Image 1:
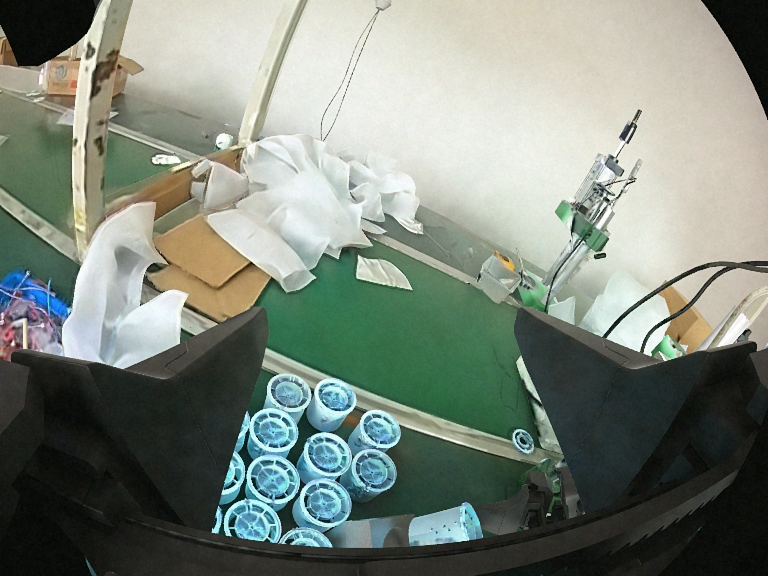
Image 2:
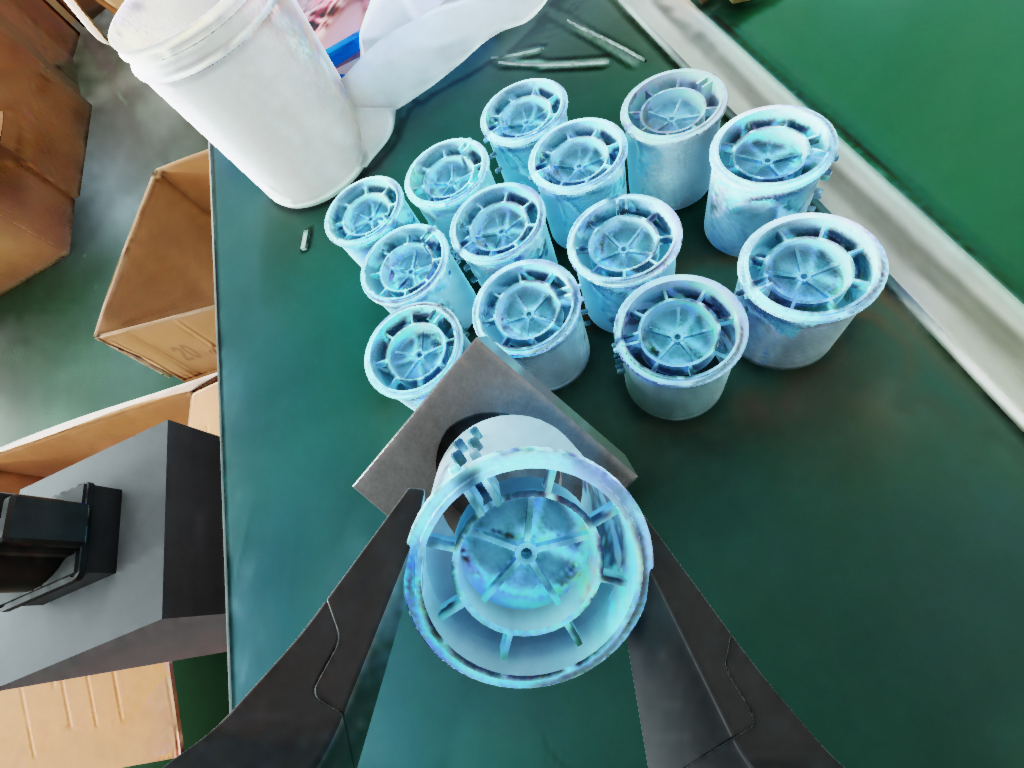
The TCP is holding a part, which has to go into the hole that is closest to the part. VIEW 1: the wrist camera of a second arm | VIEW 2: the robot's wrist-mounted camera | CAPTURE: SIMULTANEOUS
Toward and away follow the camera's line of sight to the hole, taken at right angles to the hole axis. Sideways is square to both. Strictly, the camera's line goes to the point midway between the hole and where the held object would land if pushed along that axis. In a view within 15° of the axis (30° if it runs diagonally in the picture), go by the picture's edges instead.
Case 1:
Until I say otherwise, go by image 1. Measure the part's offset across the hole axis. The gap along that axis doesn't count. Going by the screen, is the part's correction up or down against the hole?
The correction is down on the screen.

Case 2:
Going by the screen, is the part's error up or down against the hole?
The error is up on the screen.

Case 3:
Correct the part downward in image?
Yes

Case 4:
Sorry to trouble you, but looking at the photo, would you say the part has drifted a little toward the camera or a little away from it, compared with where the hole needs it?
away

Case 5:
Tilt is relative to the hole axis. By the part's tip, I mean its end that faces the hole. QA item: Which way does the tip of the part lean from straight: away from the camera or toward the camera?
The tip leans 5° toward the camera.

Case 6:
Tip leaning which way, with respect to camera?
Toward the camera.

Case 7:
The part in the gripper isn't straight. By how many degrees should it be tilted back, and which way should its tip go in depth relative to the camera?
5°, tip away from the camera

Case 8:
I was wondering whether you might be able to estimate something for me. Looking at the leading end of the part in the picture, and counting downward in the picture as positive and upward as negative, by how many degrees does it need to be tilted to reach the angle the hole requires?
-7°

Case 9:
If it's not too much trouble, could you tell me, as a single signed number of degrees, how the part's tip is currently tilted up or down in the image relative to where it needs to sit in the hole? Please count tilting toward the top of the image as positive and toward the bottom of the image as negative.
-7°
